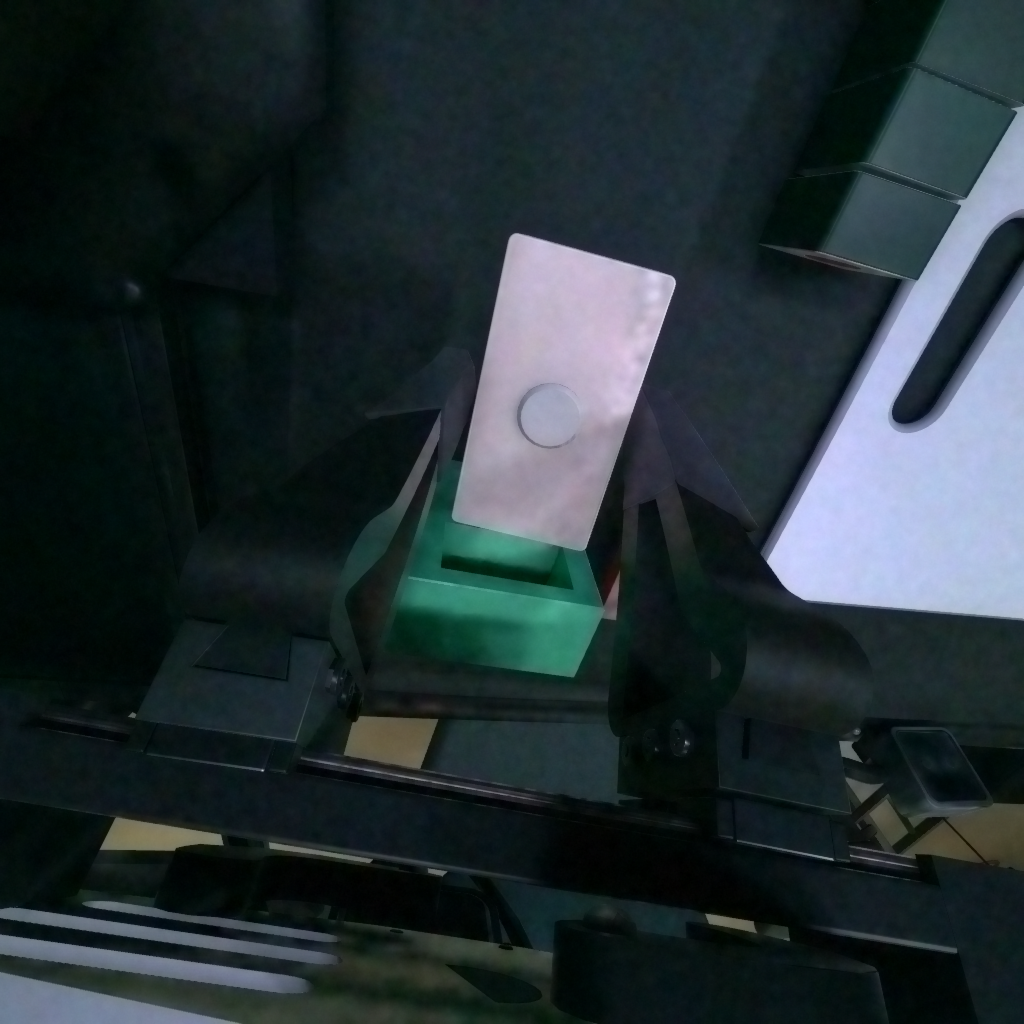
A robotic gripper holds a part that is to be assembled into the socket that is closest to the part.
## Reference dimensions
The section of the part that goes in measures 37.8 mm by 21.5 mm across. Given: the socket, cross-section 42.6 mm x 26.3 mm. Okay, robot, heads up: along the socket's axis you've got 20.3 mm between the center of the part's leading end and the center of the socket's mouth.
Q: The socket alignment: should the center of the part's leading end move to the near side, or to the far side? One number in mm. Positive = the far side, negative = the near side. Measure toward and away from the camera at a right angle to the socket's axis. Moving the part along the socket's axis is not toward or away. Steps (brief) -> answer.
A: Leading end at [519, 519], socket at [506, 554]
Gap along the axis ≈ 20.3 mm
Pushed straight in, it lands at [502, 573]
Its miss has a component of 19.3 px to the near side
Scale that way ≈ 1.78 px/mm
Offset = 19.3 / 1.78 = 10.8 mm
Final answer: 10.8
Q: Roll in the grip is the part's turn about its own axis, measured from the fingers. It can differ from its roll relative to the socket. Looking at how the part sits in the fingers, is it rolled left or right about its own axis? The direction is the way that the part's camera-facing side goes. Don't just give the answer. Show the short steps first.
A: Across its leading end, its midline runs from [458, 502] to [580, 535]
Square in the fingers, that would run from [457, 505] to [580, 532]
So it's rolled about 5° left
Final answer: Left
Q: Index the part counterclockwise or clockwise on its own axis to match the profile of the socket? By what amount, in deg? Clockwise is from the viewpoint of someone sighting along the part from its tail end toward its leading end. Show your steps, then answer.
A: Across its leading end, its midline runs from [458, 502] to [580, 535]
Matched to the socket, that would run from [457, 508] to [579, 529]
So it's rolled about 11° clockwise
Final answer: Counterclockwise, 11°
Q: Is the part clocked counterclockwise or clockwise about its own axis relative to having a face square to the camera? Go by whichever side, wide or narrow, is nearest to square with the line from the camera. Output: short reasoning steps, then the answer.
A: Across its leading end, its midline runs from [458, 502] to [580, 535]
Square to the camera, that would run from [459, 501] to [580, 536]
So it's rolled about 2° counterclockwise
Final answer: Counterclockwise
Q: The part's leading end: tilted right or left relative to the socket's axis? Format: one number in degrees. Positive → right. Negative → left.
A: 1
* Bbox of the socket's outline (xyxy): [440, 521, 573, 590]
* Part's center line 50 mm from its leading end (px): [568, 348]
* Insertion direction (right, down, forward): [-0.25, 0.84, 0.48]
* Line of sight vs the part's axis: 61°
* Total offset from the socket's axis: 10.9 mm
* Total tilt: 1°
